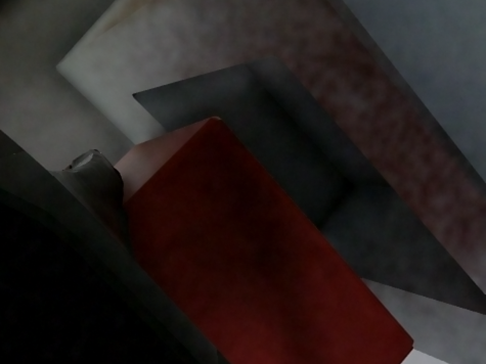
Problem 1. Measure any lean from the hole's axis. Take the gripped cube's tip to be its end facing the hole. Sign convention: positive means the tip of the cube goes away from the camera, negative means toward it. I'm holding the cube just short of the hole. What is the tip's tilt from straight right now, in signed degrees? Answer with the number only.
2
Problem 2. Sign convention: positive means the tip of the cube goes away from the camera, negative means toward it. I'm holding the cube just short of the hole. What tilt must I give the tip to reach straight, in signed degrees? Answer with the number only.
-2
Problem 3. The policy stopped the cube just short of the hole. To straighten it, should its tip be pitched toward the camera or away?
Its tip should be pitched toward the camera.
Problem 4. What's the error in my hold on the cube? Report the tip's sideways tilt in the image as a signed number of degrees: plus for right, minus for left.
5°
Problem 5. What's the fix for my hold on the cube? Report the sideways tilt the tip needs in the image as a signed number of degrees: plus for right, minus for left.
-5°
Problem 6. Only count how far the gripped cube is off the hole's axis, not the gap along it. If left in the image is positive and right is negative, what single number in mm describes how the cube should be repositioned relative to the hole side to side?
-1 mm
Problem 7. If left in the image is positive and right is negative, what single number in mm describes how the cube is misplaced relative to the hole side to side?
+1 mm
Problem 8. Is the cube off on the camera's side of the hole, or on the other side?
the other side
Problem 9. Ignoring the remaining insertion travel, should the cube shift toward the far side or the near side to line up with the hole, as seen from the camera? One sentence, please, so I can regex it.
It should shift toward the near side.
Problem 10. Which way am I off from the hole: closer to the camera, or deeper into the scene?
Deeper into the scene.
